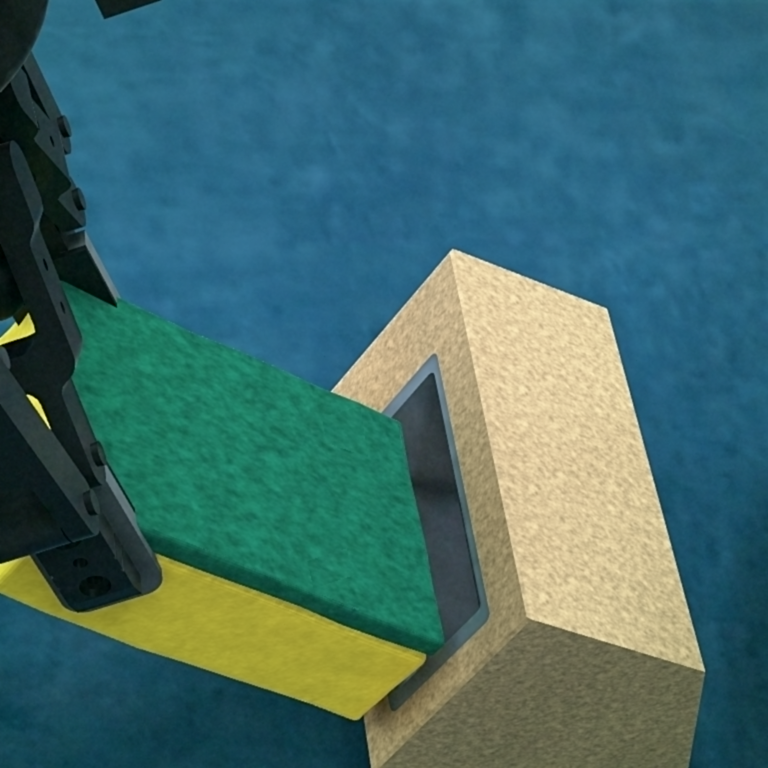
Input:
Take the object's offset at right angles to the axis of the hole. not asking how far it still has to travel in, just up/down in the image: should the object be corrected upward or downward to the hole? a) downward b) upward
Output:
b
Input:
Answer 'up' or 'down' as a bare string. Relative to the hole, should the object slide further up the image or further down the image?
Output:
up
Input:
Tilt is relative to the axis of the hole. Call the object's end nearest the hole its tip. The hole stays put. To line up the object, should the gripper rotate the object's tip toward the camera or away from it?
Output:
Rotate the tip 4° toward the camera.
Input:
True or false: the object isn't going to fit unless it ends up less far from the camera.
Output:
True
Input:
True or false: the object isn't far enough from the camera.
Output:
False
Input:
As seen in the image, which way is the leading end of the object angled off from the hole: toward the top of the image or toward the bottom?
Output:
bottom
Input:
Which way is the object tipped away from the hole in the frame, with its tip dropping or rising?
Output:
dropping
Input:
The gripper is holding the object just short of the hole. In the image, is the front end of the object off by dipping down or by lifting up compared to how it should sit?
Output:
down
